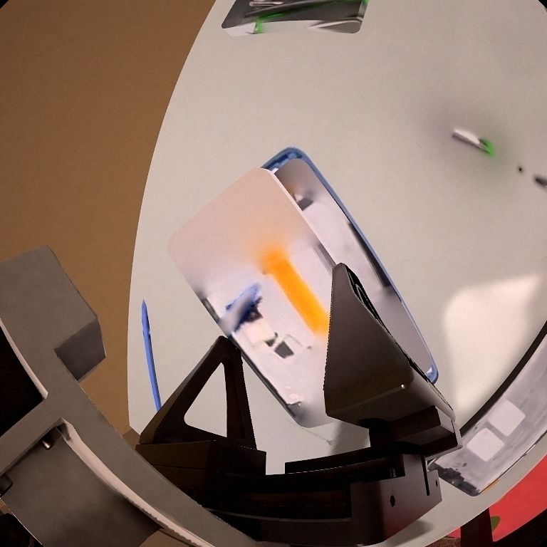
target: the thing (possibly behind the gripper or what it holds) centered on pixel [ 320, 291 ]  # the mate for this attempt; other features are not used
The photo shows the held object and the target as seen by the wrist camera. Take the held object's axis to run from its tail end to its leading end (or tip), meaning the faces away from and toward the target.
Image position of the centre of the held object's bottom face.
(287, 315)
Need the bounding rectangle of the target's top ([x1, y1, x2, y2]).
[220, 161, 430, 403]
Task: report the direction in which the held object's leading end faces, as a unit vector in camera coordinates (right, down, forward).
[0.36, -0.29, 0.89]
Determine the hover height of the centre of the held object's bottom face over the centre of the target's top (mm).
14.7 mm
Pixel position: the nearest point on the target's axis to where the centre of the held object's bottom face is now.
(313, 298)
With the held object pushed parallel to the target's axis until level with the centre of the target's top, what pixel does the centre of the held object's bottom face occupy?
(296, 308)
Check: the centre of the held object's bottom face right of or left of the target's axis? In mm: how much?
Left, 14.1 mm
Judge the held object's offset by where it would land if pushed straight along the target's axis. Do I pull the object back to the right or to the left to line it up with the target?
right
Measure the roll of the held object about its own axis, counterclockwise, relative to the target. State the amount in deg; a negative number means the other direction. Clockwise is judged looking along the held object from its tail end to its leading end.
1
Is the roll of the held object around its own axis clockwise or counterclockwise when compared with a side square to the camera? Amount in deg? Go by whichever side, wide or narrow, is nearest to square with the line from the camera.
Clockwise, 21 degrees
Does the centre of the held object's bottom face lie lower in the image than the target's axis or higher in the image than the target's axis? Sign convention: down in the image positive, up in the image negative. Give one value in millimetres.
11.2
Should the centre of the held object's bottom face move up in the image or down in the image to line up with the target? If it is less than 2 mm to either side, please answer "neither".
Up
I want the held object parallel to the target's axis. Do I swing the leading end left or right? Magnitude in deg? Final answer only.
Right, 3 degrees
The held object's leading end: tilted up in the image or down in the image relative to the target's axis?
Up
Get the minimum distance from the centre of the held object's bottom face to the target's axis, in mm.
18.0 mm
